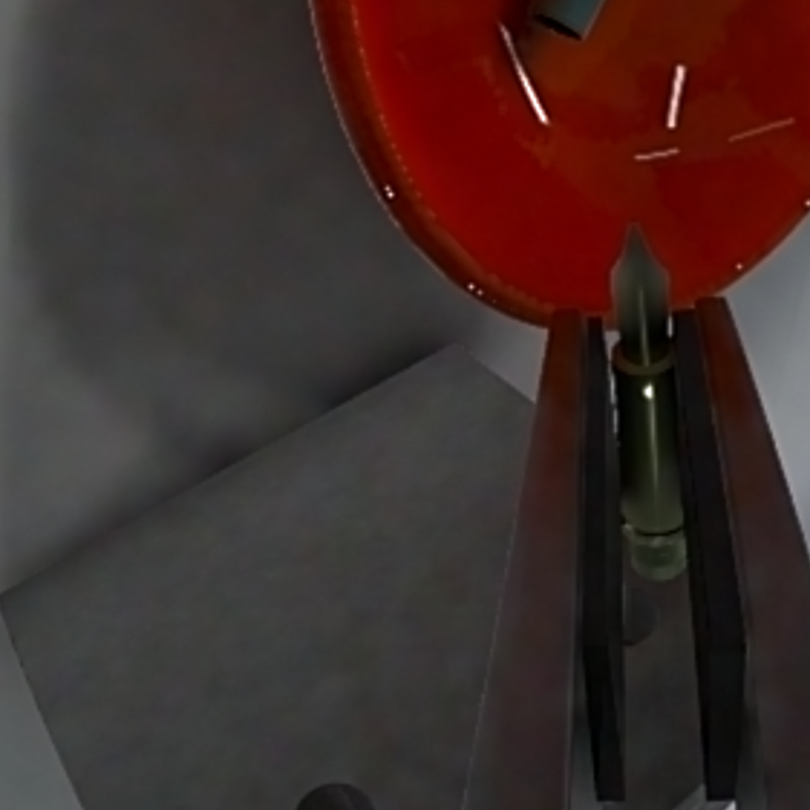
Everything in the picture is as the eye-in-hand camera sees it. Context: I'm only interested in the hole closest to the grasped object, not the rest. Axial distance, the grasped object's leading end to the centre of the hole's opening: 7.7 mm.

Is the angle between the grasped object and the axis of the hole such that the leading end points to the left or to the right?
right
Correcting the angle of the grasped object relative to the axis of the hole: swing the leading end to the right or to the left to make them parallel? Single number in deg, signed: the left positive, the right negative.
4
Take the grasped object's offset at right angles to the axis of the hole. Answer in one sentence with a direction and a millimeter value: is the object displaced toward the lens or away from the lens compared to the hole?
It is displaced 5 mm away from the lens.
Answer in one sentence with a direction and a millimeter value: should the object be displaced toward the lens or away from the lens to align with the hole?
It should be displaced 5 mm toward the lens.
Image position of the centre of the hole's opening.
(620, 615)
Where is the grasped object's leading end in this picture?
(659, 560)
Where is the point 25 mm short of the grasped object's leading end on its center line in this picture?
(652, 445)
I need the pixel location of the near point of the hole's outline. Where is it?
(618, 647)
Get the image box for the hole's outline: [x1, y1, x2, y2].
[581, 584, 658, 647]
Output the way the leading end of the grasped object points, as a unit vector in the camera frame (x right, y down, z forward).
[0.14, 0.81, 0.57]
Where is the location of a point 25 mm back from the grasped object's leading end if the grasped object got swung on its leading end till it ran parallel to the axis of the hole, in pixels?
(665, 446)
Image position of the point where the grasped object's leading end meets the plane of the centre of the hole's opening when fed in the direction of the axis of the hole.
(657, 589)
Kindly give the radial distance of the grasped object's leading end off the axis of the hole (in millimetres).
8 mm
